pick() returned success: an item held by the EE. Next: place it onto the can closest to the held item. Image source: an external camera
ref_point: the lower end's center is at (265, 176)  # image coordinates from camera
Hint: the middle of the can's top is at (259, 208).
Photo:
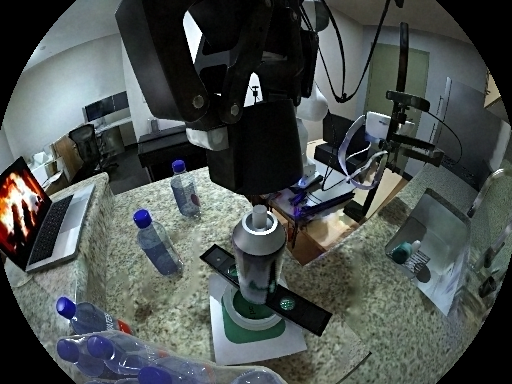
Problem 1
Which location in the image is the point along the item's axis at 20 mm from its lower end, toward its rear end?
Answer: (259, 148)

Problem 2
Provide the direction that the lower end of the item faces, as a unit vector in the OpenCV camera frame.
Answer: [0.21, 0.88, 0.43]

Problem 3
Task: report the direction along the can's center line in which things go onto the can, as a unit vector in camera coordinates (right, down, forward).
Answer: [0.00, 0.80, 0.60]

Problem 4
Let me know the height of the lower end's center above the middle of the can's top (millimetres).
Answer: 31.1

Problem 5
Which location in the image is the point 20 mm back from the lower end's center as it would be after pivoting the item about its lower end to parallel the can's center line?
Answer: (266, 149)

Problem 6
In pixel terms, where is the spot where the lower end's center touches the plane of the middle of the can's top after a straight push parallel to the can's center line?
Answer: (264, 211)

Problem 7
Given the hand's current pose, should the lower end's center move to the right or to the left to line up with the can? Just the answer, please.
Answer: left

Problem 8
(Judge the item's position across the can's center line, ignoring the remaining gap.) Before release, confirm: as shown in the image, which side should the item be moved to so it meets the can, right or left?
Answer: Left

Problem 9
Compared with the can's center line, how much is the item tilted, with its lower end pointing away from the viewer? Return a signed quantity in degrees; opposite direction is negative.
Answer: -10

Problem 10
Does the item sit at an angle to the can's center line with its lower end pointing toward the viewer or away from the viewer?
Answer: toward
